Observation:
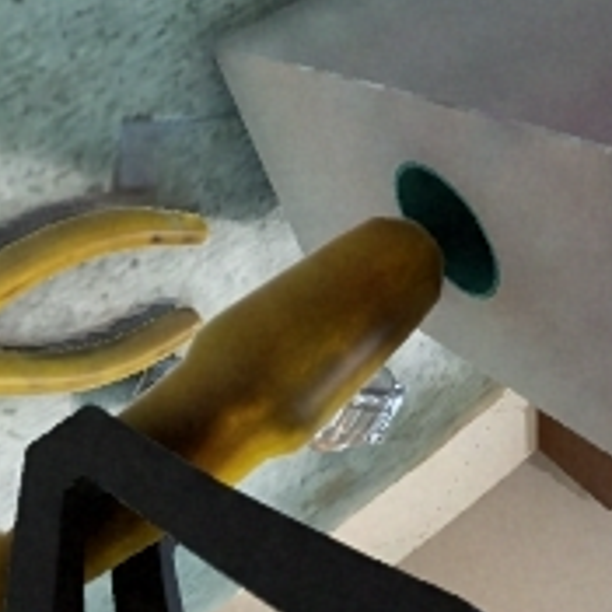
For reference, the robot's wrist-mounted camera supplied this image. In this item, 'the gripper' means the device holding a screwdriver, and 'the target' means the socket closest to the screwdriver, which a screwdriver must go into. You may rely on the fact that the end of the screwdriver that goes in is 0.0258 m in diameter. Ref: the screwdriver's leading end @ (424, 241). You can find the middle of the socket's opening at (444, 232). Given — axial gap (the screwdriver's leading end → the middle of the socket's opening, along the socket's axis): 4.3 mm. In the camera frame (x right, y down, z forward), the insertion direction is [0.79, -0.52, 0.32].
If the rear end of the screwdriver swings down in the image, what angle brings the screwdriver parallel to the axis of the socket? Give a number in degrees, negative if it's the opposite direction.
-6
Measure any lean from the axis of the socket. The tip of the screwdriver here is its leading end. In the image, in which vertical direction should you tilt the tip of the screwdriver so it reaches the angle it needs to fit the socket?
Down
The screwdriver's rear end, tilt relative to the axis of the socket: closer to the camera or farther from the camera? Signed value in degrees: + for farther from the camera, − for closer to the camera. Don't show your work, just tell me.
3
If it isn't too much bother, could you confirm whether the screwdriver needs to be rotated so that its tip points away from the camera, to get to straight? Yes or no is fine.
Yes
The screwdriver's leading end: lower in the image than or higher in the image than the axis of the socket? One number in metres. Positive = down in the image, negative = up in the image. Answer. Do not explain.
-0.001
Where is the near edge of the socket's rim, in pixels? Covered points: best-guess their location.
(471, 213)
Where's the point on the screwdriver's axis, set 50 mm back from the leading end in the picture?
(203, 427)
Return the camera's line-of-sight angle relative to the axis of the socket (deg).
66°
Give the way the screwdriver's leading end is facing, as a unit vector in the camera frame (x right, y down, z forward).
[0.74, -0.61, 0.28]
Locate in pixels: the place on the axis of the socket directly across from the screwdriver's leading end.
(426, 244)
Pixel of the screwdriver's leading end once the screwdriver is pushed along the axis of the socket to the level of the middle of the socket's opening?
(442, 229)
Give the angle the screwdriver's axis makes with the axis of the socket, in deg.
6°
